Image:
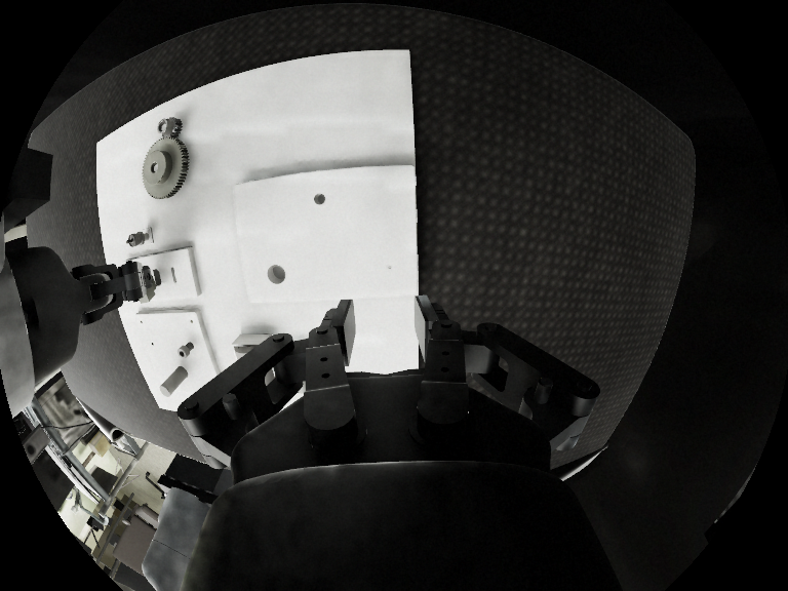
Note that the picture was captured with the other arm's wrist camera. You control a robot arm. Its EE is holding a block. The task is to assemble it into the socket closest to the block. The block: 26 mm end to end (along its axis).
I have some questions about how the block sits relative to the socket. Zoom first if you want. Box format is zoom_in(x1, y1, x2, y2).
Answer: zoom_in(90, 210, 200, 320)
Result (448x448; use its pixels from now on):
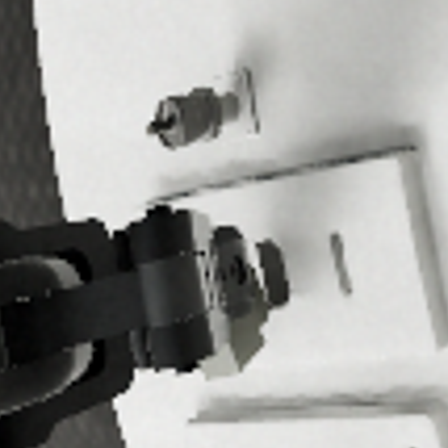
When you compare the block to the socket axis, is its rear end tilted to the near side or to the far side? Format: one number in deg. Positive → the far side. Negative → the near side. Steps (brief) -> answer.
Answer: Leading end at (251, 293)
10 mm back along its center line: (235, 310)
If it were straight, that would be at (227, 305)
The difference has a component of 4.7 px to the near side
At about 2.29 px/mm, that's 4.7 / 2.29 = 2.1 mm
Its rear end leans asin(2.1 / 10) = 12° that way, so its leading end points to the far side
=> -12
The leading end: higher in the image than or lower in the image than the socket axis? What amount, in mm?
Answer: Lower, 2.1 mm
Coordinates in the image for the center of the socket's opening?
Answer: (273, 274)
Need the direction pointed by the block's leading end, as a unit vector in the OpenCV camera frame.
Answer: [-0.29, -0.46, 0.84]
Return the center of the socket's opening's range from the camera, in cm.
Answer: 33.0 cm
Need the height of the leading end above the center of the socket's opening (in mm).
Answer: 6.2 mm
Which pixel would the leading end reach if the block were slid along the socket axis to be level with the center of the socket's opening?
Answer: (266, 286)
